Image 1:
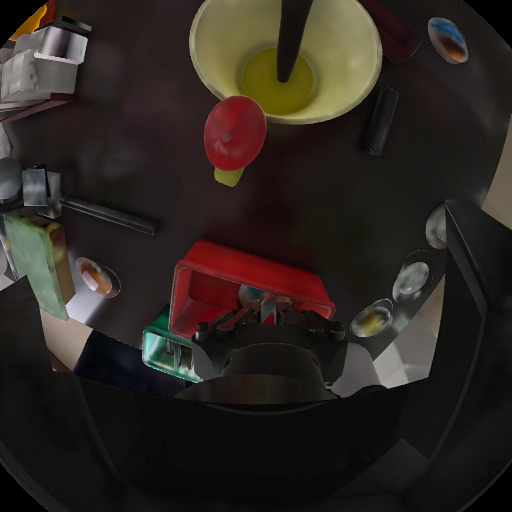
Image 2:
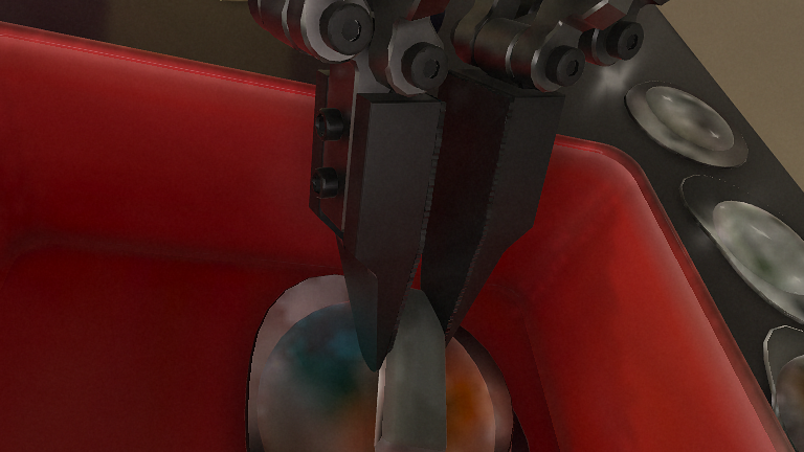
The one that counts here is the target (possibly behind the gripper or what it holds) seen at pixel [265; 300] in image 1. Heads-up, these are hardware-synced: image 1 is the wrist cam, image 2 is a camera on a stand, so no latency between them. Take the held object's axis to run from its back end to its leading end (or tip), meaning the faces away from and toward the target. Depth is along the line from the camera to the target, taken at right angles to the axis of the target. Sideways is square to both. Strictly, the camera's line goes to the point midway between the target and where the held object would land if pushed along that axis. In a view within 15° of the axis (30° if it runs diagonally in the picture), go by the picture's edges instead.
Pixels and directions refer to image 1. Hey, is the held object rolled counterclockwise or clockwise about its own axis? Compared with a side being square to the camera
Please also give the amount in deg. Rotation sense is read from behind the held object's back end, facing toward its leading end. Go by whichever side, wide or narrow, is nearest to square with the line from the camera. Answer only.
clockwise, 27°
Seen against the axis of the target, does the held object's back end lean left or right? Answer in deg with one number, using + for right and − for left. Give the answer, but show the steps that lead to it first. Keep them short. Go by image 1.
Leading end at (265, 305)
10 mm back along its center line: (265, 312)
If it were straight, that would be at (265, 312)
The difference has a component of 0.1 px left
At about 0.97 px/mm, that's 0.1 / 0.97 = 0.1 mm
Its back end leans asin(0.1 / 10) = 1° that way, so its leading end points right
Answer: -1
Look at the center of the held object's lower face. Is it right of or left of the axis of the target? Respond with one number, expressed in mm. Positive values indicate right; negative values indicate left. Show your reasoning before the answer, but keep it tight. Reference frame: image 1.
Leading end at (265, 305), target at (265, 300)
Gap along the axis ≈ 8.8 mm
Pushed straight on, it lands at (265, 300)
Its miss has a component of 0.1 px left
Scale that way ≈ 0.91 px/mm
Offset = 0.1 / 0.91 = 0.1 mm
Answer: -0.1
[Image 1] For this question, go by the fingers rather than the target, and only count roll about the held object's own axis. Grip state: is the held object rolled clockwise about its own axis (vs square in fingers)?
yes
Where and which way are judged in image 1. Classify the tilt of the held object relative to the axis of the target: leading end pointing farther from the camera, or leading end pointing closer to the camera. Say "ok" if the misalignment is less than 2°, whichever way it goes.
ok
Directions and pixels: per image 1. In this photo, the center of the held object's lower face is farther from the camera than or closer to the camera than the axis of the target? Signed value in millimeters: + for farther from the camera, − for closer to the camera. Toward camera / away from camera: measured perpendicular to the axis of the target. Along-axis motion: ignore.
0.2
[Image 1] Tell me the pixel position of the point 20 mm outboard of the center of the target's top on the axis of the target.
(265, 312)
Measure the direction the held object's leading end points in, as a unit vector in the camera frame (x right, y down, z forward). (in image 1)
[0.05, -0.51, 0.86]
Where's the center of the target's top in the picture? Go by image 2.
(393, 395)
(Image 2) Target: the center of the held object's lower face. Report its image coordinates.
(405, 378)
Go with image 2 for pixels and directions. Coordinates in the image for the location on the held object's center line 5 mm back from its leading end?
(412, 368)
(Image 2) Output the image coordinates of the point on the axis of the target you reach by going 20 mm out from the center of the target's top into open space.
(423, 351)
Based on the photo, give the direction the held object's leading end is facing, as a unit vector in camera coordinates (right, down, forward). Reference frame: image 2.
[-0.30, 0.63, 0.72]
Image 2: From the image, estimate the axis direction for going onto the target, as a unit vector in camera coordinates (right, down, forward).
[-0.31, 0.64, 0.70]
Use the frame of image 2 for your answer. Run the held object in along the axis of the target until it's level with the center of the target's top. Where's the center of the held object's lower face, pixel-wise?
(393, 396)
